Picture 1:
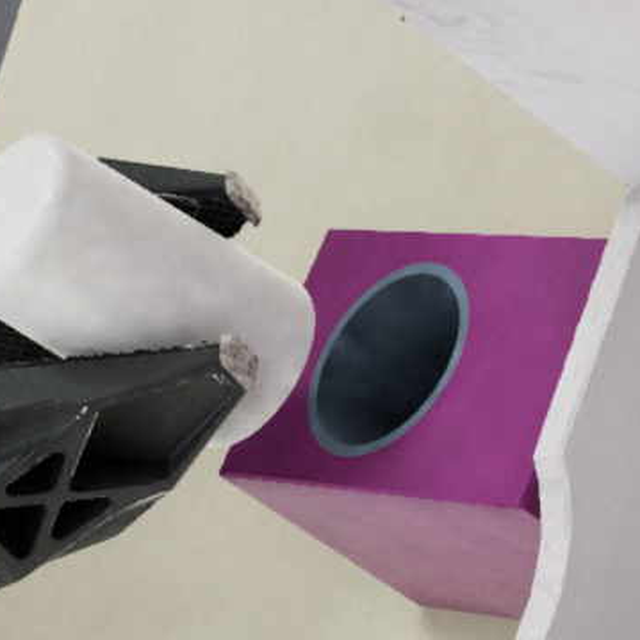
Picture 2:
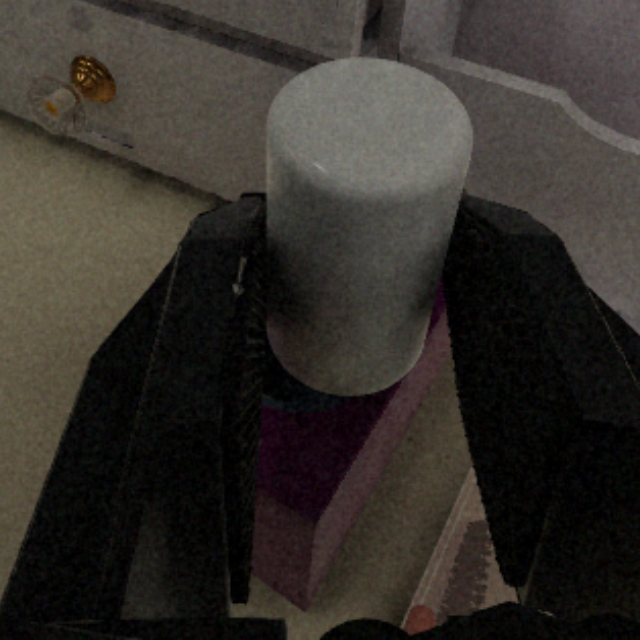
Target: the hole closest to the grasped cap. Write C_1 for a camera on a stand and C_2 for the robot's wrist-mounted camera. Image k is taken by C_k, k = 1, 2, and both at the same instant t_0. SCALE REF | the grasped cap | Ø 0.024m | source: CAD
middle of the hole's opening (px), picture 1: (387, 358)
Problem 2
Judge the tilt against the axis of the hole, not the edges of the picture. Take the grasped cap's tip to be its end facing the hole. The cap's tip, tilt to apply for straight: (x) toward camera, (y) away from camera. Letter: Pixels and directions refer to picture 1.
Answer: y
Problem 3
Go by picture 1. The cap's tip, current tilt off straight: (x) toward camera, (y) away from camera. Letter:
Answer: x
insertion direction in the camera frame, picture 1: [0.70, 0.49, 0.52]
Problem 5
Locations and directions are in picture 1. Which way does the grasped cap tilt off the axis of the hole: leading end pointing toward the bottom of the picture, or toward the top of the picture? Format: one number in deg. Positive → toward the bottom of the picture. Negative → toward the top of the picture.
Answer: -2
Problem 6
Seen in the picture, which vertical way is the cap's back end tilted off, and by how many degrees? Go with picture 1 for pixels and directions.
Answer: Down, 2°
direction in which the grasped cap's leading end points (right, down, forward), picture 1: [0.74, 0.47, 0.49]
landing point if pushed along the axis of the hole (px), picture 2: (339, 380)
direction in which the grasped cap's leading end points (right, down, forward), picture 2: [-0.06, 0.71, 0.70]
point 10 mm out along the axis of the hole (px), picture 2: (304, 301)
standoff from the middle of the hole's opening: 16.4 mm
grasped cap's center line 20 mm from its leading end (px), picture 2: (356, 240)
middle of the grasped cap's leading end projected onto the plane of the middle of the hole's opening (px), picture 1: (339, 423)
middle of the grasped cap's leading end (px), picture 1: (252, 364)
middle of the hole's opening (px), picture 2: (302, 336)
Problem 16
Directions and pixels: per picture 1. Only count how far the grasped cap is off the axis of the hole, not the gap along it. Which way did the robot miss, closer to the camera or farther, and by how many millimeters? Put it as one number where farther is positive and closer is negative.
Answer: +0.7 mm
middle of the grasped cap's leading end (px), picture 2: (346, 322)
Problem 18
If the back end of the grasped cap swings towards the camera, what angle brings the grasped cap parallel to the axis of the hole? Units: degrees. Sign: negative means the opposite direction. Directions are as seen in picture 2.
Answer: -3
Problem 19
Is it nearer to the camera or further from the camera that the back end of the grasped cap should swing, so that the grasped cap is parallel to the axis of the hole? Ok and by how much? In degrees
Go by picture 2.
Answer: further, 3°
